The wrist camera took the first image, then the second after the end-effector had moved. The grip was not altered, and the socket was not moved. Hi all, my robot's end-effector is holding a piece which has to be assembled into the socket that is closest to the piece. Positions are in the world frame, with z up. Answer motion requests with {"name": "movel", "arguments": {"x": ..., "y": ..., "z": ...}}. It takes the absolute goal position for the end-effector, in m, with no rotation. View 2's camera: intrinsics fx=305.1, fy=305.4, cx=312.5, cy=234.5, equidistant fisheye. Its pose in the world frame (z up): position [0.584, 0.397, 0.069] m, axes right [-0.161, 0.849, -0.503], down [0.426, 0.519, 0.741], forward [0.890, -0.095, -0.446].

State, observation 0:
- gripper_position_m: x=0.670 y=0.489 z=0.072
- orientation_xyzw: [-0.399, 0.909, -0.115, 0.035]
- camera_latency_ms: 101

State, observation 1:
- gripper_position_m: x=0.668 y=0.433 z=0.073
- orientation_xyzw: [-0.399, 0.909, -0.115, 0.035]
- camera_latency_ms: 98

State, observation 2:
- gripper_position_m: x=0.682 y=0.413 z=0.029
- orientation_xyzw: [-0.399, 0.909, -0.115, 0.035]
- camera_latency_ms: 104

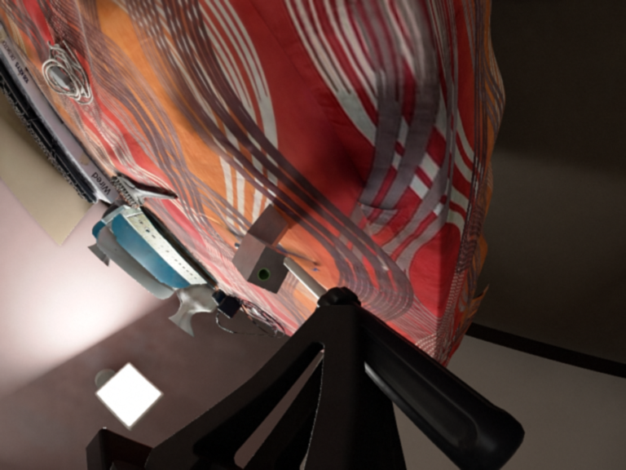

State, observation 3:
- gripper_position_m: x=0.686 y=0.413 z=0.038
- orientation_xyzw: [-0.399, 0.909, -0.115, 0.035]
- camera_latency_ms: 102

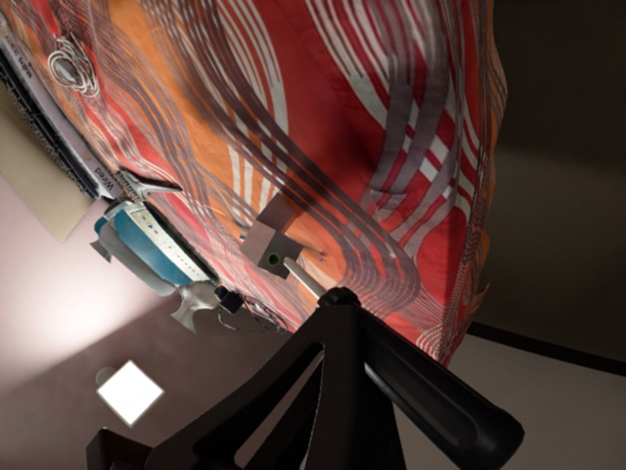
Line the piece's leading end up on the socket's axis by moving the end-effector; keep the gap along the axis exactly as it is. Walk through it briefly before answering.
Now at x=0.686 y=0.413 z=0.038
Move by x=0.002 y=0.001 z=0.004
x: 0.686 + 0.002 = 0.688
y: 0.413 + 0.001 = 0.414
z: 0.038 + 0.004 = 0.042
Final answer: {"name": "movel", "arguments": {"x": 0.688, "y": 0.414, "z": 0.042}}
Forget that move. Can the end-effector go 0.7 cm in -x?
{"name": "movel", "arguments": {"x": 0.679, "y": 0.413, "z": 0.038}}
